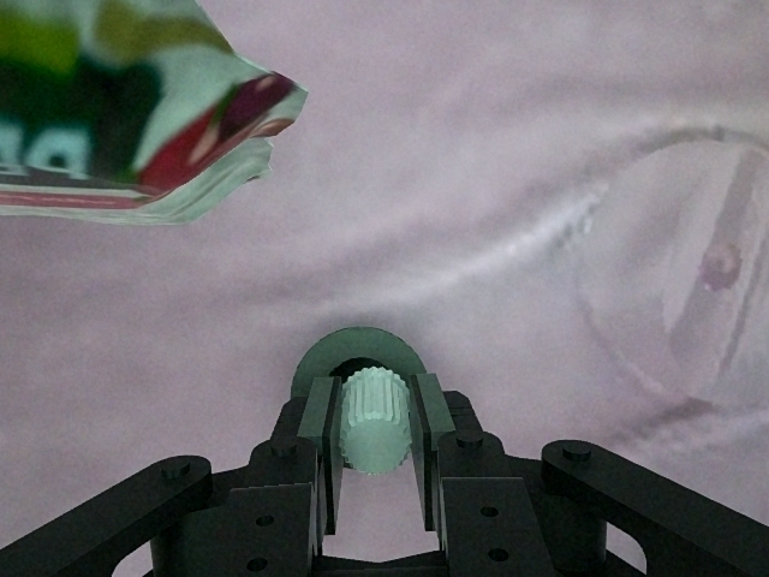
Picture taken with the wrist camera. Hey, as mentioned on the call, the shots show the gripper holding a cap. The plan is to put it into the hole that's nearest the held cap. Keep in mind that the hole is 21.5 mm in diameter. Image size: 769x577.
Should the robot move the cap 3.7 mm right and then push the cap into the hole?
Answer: No. That move goes the wrong way. Swing the cap's rear end 23° toward the top of the picture, pivoting on its leading end. Move the cap 3.7 mm left. Then slide it straight in.
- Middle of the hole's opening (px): (361, 397)
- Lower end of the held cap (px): (374, 398)
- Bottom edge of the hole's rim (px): (360, 437)
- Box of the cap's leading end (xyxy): [339, 366, 410, 430]
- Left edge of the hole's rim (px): (321, 397)
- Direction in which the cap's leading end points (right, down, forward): [-0.02, -0.28, 0.96]
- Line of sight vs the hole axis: 4°
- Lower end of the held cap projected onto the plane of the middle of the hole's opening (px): (374, 397)
